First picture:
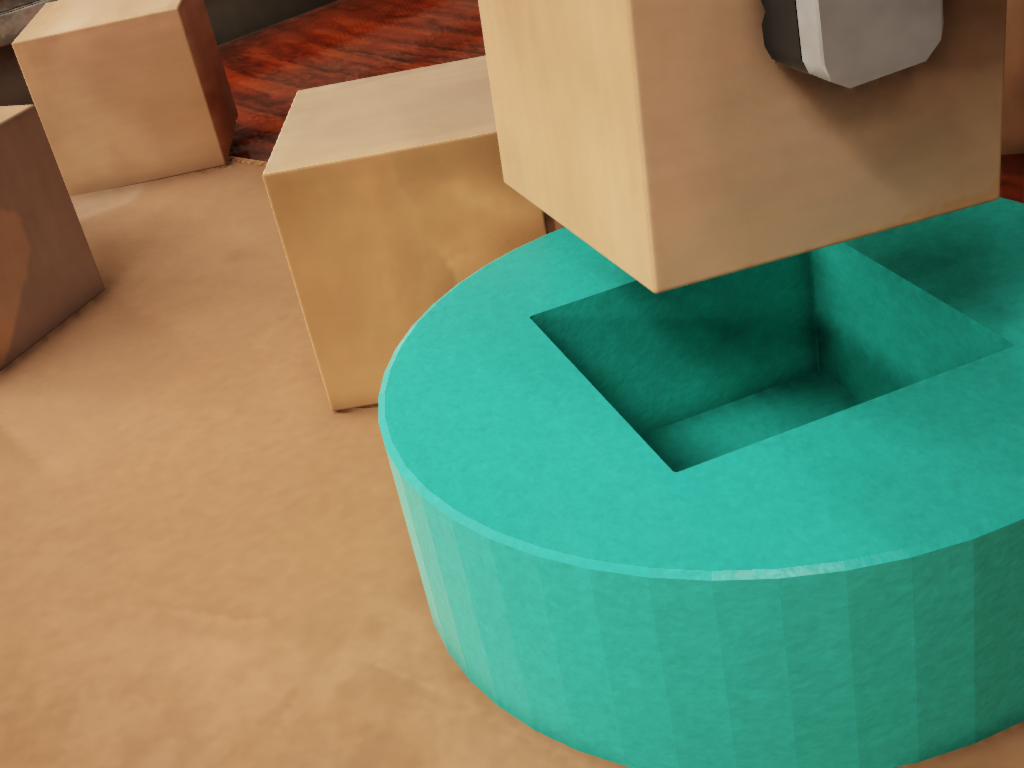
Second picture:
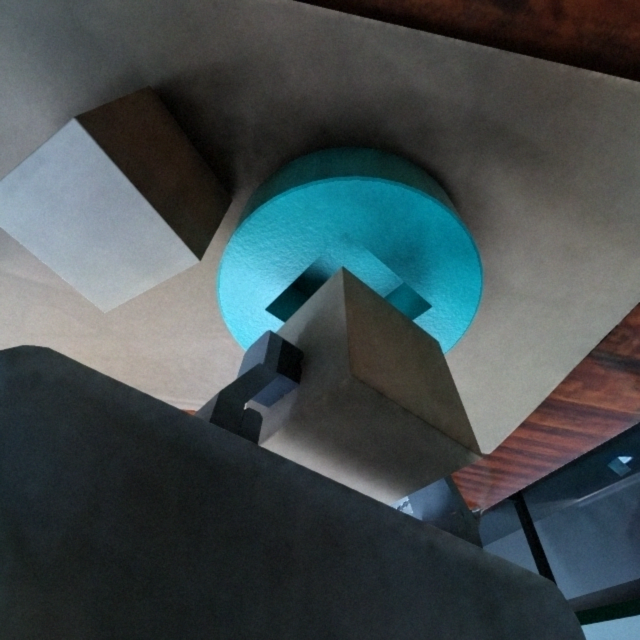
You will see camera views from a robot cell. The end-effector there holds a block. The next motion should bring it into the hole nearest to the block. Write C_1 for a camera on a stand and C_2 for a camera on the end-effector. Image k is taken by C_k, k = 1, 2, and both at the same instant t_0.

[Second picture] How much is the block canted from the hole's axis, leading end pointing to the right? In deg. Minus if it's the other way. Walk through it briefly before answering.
Leading end at [347, 345]
50 mm back along its center line: [356, 439]
If it were straight, that would be at [351, 445]
The difference has a component of 4.7 px to the right
At about 2.83 px/mm, that's 4.7 / 2.83 = 1.7 mm
Its rear end leans asin(1.7 / 50) = 2° that way, so its leading end points to the left
So: -2
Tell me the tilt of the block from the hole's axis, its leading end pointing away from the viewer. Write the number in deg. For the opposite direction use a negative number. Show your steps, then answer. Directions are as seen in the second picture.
Leading end at [347, 345]
50 mm back along its center line: [356, 439]
If it were straight, that would be at [351, 445]
The difference has a component of 5.2 px toward the viewer
At about 1.49 px/mm, that's 5.2 / 1.49 = 3.5 mm
Its rear end leans asin(3.5 / 50) = 4° that way, so its leading end points away from the viewer
So: 4
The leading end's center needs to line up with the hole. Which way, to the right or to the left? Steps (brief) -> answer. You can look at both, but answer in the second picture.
Leading end at [347, 345], hole at [347, 308]
Gap along the axis ≈ 26.4 mm
Pushed straight in, it lands at [346, 309]
Its miss has a component of 1.5 px to the left
Scale that way ≈ 1.94 px/mm
Offset = 1.5 / 1.94 = 0.8 mm
So: Right
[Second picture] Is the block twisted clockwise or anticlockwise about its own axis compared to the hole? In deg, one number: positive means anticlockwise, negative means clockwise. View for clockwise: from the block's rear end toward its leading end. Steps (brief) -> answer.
Across its leading end, its midline runs from [307, 378] to [394, 306]
Matched to the hole, that would run from [306, 378] to [395, 306]
So it's rolled about 1° anticlockwise
So: 1
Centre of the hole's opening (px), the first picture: [751, 329]
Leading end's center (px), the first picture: [731, 191]
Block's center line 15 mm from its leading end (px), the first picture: [727, 102]
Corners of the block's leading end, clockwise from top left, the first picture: [502, 183], [788, 114], [1001, 200], [654, 296]
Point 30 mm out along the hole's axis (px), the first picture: [735, 169]
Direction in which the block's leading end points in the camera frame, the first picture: [0.12, 0.88, 0.45]
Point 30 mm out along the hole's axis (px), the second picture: [349, 350]
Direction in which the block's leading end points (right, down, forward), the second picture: [0.00, -0.60, 0.80]
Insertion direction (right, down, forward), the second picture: [0.03, -0.66, 0.75]
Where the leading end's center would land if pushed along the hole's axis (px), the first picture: [746, 331]
